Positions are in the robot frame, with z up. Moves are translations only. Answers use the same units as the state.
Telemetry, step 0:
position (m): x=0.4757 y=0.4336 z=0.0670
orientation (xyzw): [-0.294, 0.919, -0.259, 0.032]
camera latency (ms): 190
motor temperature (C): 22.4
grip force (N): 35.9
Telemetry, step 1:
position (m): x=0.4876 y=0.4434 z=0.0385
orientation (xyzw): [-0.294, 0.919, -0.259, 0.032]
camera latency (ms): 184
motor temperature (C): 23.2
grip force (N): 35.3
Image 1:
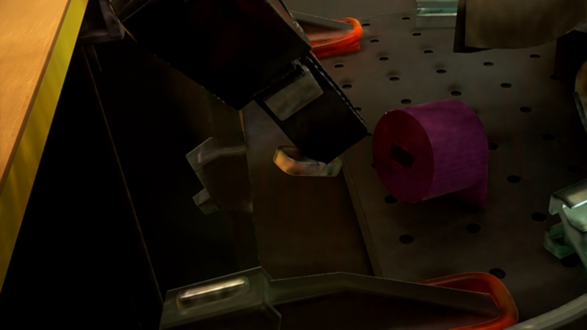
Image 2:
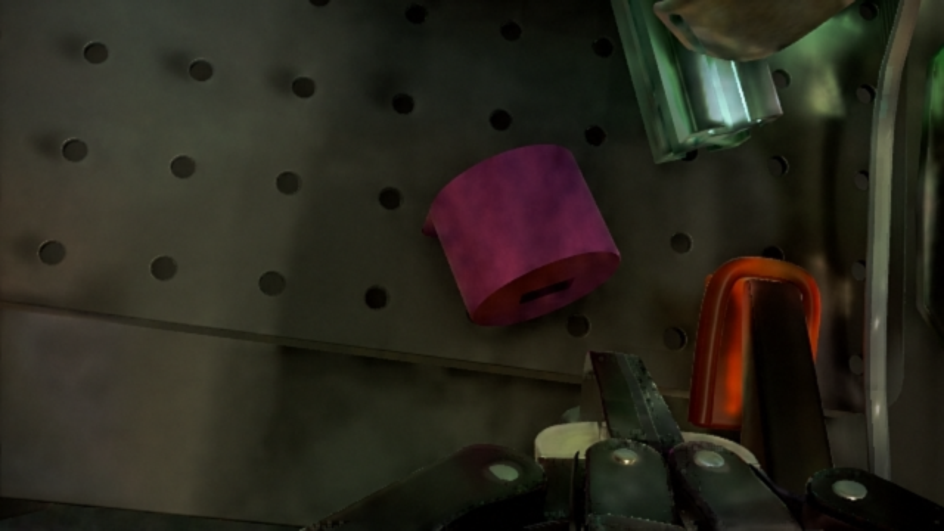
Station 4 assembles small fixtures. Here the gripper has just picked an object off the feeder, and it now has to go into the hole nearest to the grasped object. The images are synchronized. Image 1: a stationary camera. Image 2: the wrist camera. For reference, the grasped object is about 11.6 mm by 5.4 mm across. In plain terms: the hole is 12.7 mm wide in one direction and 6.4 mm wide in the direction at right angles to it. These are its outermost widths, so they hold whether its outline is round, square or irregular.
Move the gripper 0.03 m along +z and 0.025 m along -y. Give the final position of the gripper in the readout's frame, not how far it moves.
x=0.4876 y=0.4184 z=0.0685
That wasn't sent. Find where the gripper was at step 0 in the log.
x=0.4757 y=0.4336 z=0.0670
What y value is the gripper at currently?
0.4434
